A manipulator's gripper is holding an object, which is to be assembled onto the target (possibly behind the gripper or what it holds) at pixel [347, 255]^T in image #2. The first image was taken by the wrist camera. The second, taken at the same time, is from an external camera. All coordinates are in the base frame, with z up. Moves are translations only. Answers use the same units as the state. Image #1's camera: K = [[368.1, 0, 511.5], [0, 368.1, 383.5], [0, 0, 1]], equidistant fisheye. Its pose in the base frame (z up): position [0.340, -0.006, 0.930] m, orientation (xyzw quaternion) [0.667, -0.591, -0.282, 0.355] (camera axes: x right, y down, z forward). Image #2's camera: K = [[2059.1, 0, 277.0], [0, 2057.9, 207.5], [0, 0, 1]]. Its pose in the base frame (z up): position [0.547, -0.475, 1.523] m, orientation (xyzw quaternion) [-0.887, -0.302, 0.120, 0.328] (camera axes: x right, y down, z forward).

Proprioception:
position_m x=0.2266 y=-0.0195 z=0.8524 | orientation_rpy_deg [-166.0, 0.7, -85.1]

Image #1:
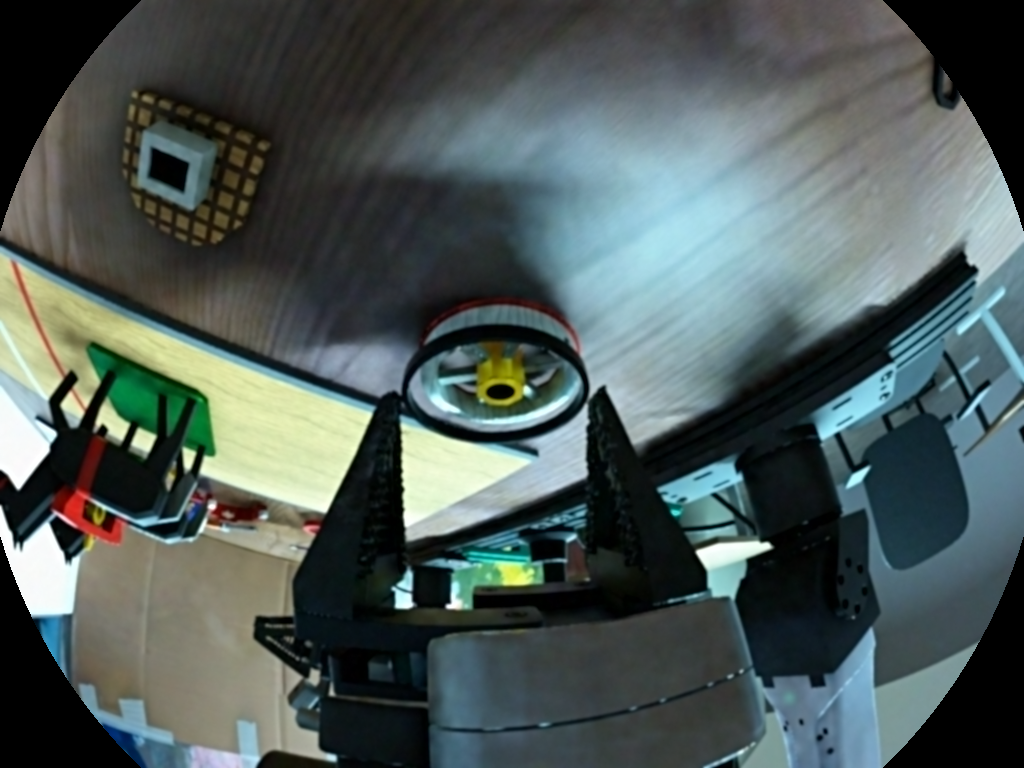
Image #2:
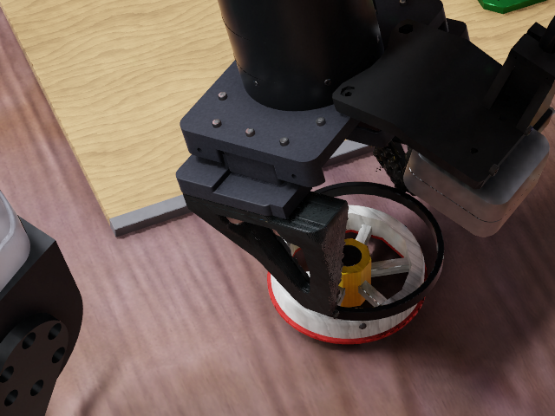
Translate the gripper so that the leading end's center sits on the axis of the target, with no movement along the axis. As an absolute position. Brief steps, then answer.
Now at x=0.2266 y=-0.0195 z=0.8524
Move by x=-0.0040 y=-0.0027 z=0.0000
x: 0.2266 - 0.0040 = 0.2226
y: -0.0195 - 0.0027 = -0.0222
z: 0.8524 + 0.0000 = 0.8524
Answer: x=0.2226 y=-0.0222 z=0.8524
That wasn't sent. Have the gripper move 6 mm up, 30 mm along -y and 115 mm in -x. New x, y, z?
x=0.1116 y=-0.0495 z=0.8584
